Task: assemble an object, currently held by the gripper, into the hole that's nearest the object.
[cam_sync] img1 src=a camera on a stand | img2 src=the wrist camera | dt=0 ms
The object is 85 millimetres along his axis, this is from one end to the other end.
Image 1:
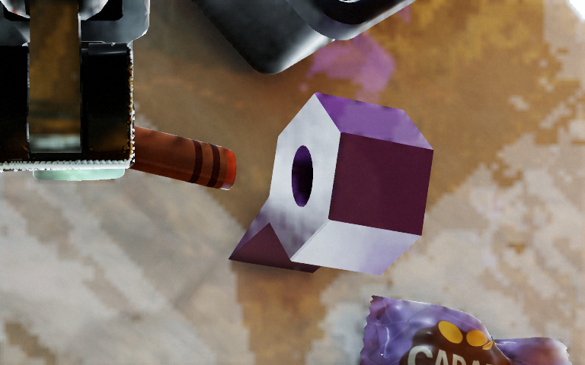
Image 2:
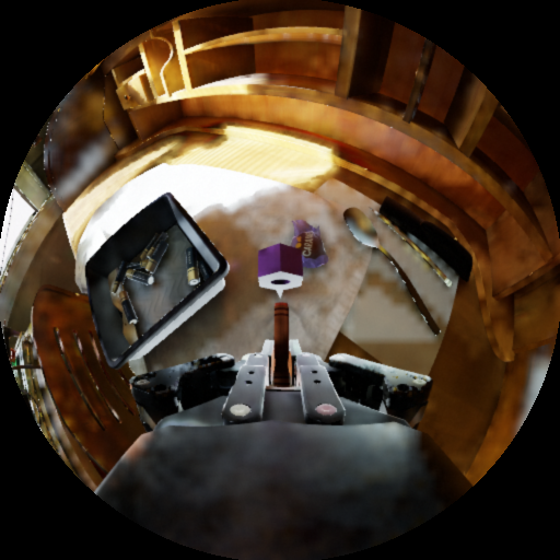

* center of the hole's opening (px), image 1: (302, 176)
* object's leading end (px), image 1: (231, 170)
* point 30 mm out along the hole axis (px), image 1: (195, 156)
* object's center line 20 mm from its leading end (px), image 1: (160, 153)
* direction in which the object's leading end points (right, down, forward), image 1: [0.87, 0.21, 0.45]
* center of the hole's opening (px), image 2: (280, 282)
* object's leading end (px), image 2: (281, 303)
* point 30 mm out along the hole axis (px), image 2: (281, 315)
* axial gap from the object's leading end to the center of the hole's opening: 19 mm
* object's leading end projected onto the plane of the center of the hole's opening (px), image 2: (280, 283)
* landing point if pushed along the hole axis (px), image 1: (297, 182)

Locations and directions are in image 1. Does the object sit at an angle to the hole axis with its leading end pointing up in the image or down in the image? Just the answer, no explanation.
down

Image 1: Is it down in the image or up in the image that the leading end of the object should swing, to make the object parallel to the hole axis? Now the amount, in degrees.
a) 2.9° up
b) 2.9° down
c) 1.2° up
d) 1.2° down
a

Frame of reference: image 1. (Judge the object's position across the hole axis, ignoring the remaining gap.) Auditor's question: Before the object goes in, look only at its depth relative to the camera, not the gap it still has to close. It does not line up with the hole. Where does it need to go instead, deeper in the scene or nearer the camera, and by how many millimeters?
Nearer the camera, 2 mm

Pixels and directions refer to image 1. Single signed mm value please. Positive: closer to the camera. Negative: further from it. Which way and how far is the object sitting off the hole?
-2

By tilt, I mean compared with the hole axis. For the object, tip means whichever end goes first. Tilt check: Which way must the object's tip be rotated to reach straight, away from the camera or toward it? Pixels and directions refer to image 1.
The tip must be rotated 2.3° toward the camera.

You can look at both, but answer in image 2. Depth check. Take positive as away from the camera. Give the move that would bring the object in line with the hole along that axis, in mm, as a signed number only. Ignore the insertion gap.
-3
